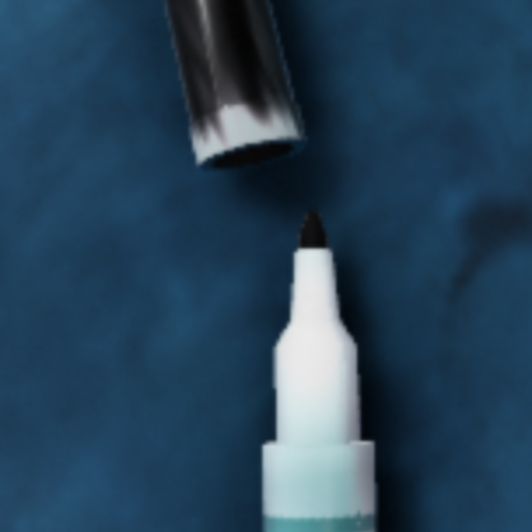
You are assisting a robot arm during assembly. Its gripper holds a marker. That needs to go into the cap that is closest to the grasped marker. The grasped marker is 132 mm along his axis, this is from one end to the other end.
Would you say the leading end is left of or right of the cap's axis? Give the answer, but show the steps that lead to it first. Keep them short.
Leading end at (312,211), cap at (252,155)
Gap along the axis ≈ 10.1 mm
Pushed straight in, it lands at (297,146)
Its miss has a component of 45.5 px right
Scale that way ≈ 6.95 px/mm
Offset = 45.5 / 6.95 = 6.5 mm
=> Right

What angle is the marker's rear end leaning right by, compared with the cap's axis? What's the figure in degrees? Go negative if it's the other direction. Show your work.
Leading end at (312,211)
30 mm back along its center line: (317,415)
If it were straight, that would be at (356,410)
The difference has a component of 38.6 px left
At about 6.91 px/mm, that's 38.6 / 6.91 = 5.6 mm
Its rear end leans asin(5.6 / 30) = 11° that way, so its leading end points right
=> -11
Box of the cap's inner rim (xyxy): [210, 143, 294, 168]
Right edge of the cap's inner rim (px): (295,146)
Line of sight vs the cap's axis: 78°
